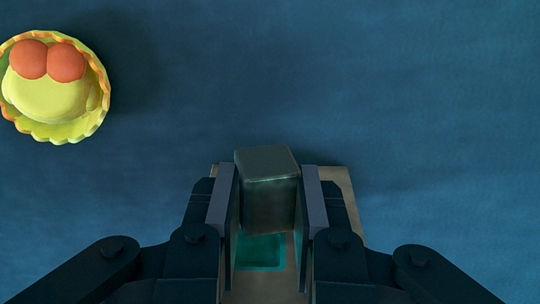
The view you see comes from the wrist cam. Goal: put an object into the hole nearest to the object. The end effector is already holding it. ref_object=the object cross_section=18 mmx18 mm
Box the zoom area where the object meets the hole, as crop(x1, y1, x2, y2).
crop(180, 134, 350, 304)
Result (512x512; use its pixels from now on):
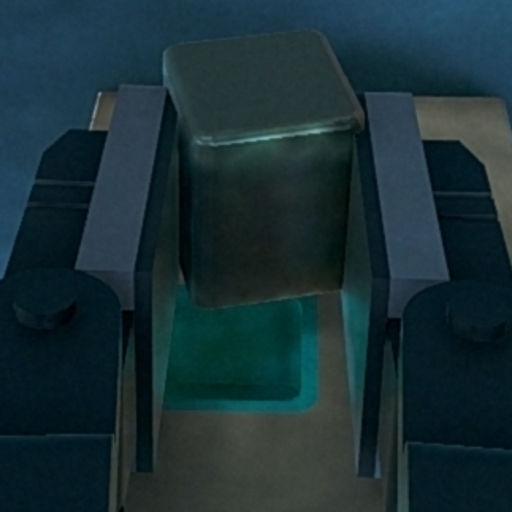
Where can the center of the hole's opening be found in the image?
(218,344)
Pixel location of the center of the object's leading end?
(256,249)
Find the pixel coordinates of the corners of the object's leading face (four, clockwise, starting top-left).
(161,210), (312,190), (356,292), (192,316)
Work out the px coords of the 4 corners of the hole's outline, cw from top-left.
(144,292), (302,295), (301,401), (126,397)
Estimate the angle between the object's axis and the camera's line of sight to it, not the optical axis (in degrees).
50°
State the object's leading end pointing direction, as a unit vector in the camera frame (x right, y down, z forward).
[-0.03, 0.84, 0.54]
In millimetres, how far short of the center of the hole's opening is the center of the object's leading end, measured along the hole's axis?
13 mm
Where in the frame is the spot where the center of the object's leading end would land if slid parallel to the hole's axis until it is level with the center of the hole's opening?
(256,343)
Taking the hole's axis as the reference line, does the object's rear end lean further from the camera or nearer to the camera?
Nearer
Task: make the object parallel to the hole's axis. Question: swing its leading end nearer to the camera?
Yes
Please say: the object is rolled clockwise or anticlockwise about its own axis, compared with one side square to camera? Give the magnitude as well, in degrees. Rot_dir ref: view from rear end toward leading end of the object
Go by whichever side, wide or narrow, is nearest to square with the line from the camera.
Anticlockwise, 15°
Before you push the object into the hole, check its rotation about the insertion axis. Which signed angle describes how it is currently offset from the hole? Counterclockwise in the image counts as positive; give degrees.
+15°
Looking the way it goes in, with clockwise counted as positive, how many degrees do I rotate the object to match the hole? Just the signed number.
+15
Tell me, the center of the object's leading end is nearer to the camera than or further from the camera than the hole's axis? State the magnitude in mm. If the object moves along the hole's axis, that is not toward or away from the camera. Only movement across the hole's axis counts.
0 mm
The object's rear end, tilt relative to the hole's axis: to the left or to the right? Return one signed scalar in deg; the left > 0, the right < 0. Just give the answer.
-1
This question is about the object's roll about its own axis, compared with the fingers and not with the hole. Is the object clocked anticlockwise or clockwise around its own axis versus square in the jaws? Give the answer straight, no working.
Anticlockwise
